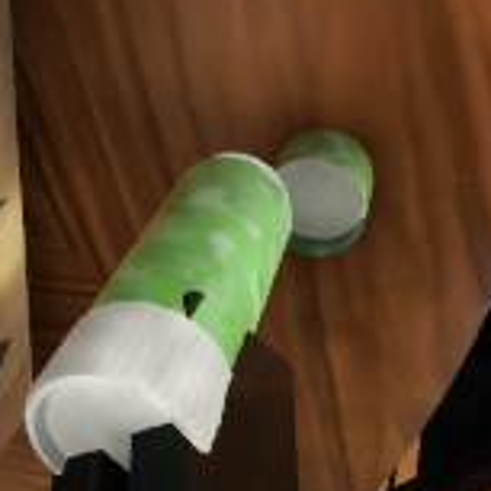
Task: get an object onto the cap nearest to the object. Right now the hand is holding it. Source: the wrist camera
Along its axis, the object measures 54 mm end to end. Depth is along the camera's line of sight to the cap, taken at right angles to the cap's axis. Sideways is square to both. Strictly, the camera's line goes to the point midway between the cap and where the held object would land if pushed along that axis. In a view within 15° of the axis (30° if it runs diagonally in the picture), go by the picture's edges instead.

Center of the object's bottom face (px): [238, 201]
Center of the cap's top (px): [316, 196]
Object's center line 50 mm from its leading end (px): [127, 420]
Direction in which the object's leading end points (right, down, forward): [0.22, -0.62, 0.75]
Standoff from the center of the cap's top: 18.3 mm
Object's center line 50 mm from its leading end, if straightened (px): [122, 420]

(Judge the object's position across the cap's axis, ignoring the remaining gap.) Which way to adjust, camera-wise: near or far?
Far.

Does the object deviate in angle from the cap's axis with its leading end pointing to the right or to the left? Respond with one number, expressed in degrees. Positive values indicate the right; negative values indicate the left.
-1

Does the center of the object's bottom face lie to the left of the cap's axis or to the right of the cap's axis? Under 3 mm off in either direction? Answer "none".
Left

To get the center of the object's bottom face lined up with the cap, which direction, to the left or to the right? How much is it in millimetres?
Right, 11.3 mm

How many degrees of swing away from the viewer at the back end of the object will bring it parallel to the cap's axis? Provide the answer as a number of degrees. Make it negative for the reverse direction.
0
